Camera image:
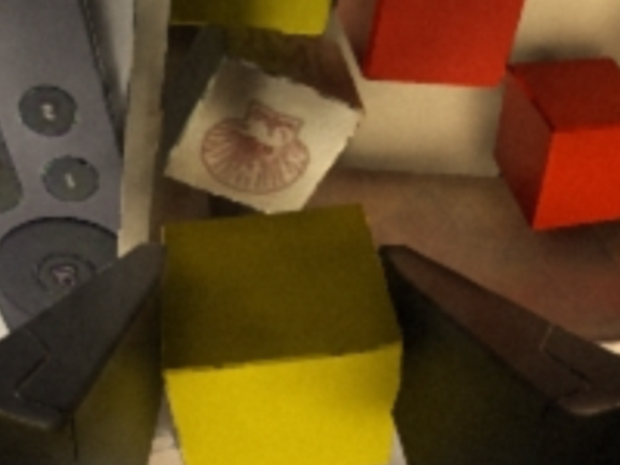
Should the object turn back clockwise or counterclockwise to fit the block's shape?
clockwise
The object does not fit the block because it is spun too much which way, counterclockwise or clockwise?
counterclockwise
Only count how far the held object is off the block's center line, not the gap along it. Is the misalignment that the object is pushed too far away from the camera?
Yes
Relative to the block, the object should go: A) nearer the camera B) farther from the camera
A
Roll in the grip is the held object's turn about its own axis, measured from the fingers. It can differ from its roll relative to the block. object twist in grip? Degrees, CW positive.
-6°
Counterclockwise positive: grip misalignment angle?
+6°
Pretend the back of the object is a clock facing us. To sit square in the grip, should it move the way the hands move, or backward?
It should move the way the hands move, 6°.
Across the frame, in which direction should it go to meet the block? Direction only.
right
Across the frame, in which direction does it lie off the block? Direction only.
left
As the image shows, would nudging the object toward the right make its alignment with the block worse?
No
